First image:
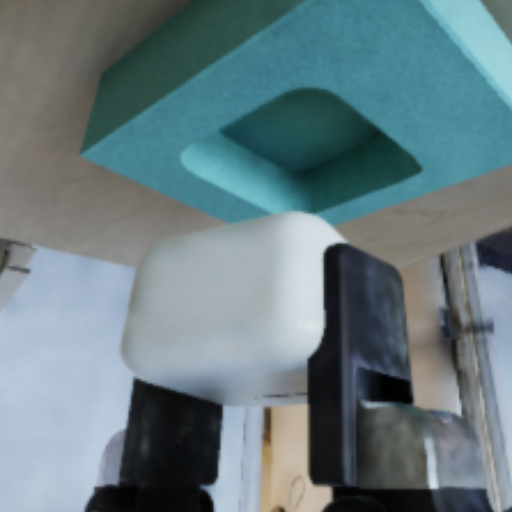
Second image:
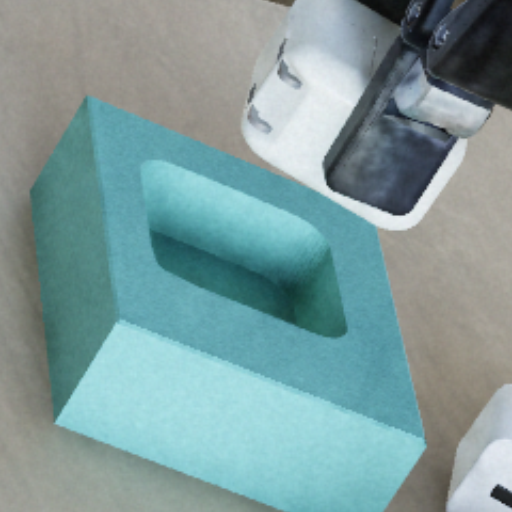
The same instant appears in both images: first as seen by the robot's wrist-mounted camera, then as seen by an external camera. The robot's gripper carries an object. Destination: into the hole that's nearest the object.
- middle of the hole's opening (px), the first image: [299, 165]
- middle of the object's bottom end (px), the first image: [269, 257]
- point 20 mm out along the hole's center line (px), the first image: [299, 235]
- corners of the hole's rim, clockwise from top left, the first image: [165, 159], [313, 75], [431, 170], [291, 222]
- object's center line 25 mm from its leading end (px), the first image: [262, 371]
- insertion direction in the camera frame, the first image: [0.02, -0.85, 0.53]
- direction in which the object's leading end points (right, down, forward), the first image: [0.03, -0.83, 0.56]
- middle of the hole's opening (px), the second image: [243, 247]
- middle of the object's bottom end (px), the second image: [324, 157]
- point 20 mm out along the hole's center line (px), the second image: [286, 178]
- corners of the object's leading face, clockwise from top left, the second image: [256, 73], [408, 163], [395, 243], [237, 150]
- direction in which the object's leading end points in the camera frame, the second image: [-0.54, 0.73, 0.42]
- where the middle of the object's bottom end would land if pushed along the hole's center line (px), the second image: [266, 249]
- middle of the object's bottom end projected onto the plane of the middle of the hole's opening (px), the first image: [273, 159]
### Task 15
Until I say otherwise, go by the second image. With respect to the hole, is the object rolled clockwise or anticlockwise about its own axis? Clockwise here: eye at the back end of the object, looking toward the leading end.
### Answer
clockwise
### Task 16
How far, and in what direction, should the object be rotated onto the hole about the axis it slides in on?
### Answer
13 degrees counterclockwise
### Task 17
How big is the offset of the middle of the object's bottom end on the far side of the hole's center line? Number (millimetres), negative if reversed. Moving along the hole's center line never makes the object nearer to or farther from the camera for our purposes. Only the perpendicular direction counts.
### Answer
6
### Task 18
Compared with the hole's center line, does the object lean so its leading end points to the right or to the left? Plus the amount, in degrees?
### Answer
left, 2°
